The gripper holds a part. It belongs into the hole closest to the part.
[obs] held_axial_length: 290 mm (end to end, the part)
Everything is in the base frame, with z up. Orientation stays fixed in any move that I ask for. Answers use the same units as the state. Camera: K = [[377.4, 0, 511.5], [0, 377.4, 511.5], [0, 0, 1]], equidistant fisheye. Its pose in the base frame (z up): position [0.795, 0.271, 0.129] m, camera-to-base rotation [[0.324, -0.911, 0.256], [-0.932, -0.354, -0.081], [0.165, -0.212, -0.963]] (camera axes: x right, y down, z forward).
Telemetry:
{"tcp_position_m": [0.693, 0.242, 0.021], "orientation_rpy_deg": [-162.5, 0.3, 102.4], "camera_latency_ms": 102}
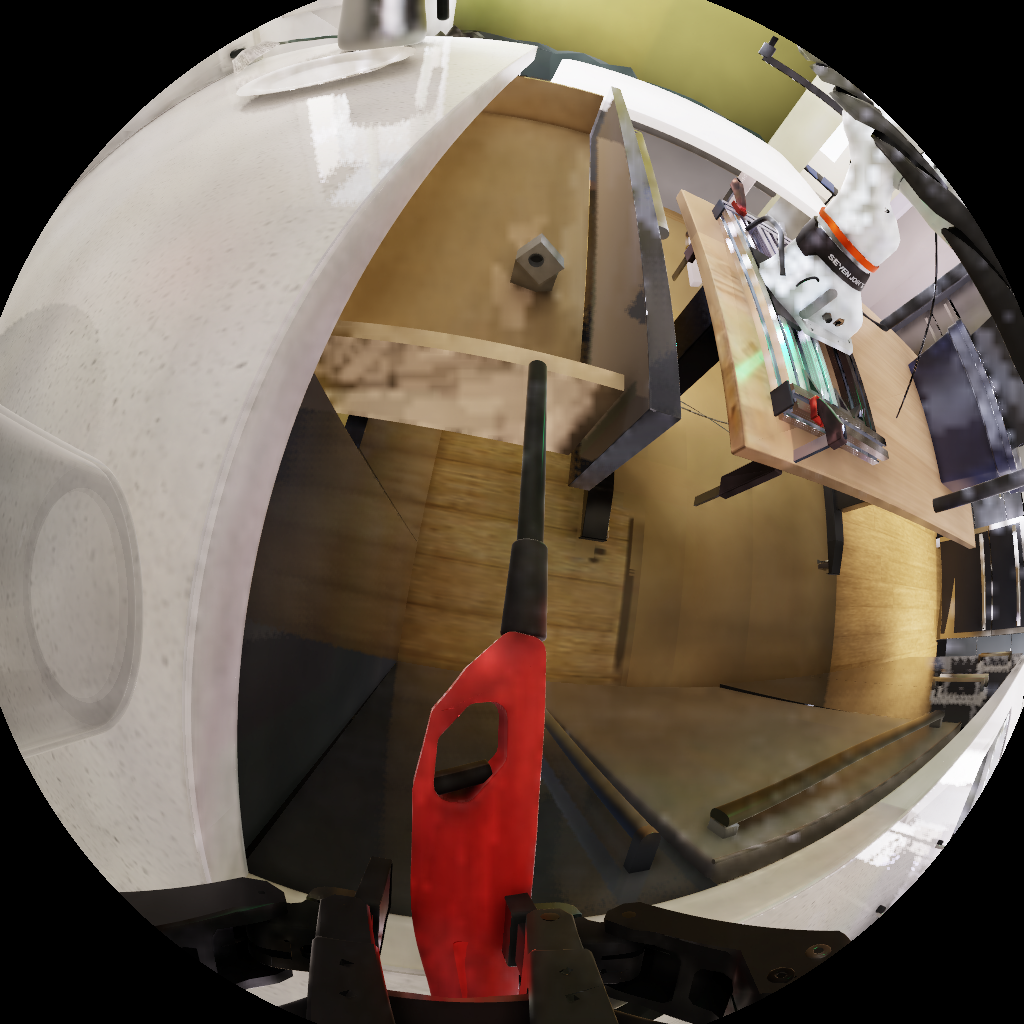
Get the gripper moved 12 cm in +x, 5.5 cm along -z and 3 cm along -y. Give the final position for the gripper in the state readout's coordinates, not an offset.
[0.813, 0.212, -0.034]

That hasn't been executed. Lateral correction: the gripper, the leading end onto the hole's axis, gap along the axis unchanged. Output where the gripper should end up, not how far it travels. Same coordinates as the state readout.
[0.691, 0.248, 0.018]
